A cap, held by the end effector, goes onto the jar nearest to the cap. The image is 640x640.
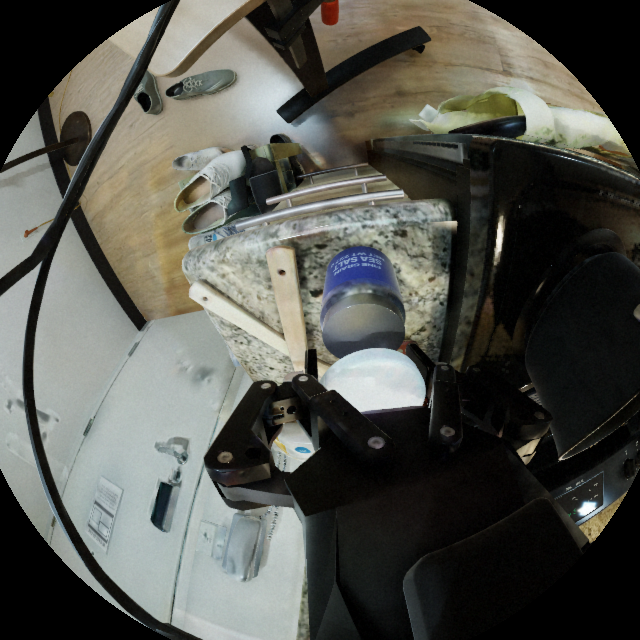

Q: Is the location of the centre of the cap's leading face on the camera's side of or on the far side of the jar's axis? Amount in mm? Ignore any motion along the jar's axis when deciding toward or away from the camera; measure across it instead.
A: Far side, 9.2 mm

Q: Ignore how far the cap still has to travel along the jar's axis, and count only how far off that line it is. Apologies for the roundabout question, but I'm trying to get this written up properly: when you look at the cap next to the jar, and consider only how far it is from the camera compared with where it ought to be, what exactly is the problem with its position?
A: It's too far from the camera

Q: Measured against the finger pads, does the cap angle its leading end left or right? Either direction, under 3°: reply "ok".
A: ok

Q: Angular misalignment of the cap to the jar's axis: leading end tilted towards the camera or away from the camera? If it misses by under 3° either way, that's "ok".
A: Away

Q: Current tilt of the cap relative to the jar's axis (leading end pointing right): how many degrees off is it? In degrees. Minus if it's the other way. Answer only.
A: -9

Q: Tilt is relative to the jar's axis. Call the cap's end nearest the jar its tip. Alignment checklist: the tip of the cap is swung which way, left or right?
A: left
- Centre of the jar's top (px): (364, 337)
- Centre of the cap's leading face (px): (369, 394)
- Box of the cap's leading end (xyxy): [315, 347, 420, 429]
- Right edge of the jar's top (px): (405, 334)
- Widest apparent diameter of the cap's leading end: 107 px
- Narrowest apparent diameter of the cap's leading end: 78 px
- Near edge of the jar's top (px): (361, 304)
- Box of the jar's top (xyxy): [322, 304, 405, 364]
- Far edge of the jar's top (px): (365, 364)
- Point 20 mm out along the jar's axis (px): (365, 360)
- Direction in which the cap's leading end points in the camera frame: [-0.03, -0.40, 0.92]
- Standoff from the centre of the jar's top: 39.7 mm
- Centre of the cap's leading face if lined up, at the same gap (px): (366, 386)
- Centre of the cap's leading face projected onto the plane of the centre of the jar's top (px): (366, 346)
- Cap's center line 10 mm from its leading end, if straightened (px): (370, 408)
